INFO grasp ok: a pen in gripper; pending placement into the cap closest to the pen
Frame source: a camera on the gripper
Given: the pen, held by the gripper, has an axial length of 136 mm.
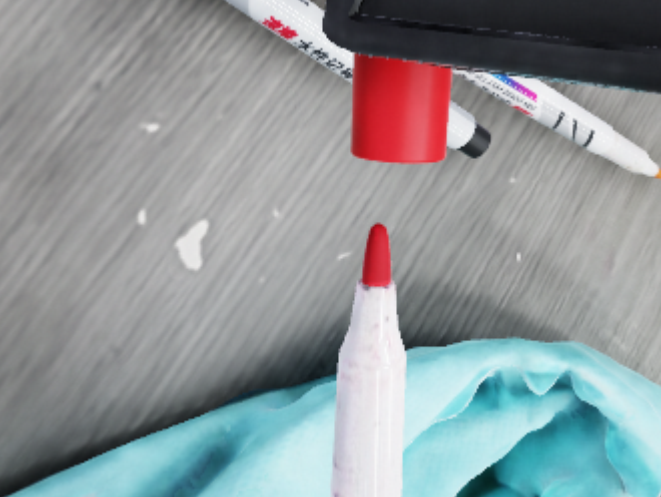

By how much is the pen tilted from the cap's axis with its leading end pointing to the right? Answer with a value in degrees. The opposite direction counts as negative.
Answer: 0
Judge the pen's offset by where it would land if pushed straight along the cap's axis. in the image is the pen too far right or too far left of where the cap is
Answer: too far left
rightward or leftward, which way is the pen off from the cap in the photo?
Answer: leftward
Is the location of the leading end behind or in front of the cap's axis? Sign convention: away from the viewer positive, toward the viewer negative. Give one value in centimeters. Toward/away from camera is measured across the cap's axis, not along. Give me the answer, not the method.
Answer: +0.2
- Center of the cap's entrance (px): [398, 156]
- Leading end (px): [378, 223]
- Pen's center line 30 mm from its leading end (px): [367, 465]
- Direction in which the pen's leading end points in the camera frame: [0.06, -0.99, -0.09]
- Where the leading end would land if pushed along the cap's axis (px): [382, 153]
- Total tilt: 0°
